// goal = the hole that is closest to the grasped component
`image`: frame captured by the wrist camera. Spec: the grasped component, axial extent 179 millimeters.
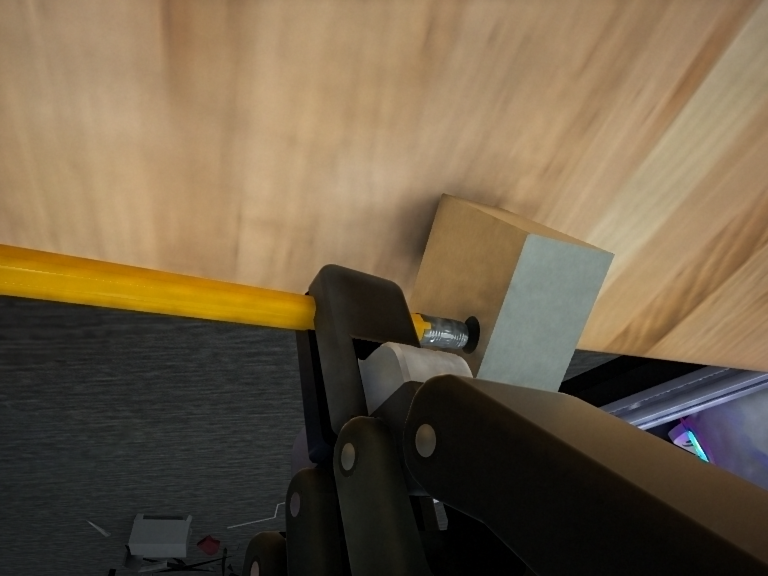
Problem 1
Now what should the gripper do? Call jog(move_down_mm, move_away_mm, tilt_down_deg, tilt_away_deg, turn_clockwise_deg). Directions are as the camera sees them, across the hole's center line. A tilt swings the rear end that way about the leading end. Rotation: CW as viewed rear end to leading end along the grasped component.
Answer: jog(-0.6, 0.5, -1, 19, 0)
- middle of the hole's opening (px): (469,334)
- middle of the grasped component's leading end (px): (458,335)
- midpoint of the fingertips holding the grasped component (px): (347,296)
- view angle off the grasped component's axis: 45°
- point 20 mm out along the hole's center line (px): (401,323)
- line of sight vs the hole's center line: 62°
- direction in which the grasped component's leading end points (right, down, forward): [0.80, 0.16, 0.58]
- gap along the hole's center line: 3.5 mm
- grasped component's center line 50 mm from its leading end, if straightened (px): (271,304)
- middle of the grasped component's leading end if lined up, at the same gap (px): (458,332)
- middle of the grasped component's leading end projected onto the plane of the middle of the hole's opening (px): (470,337)
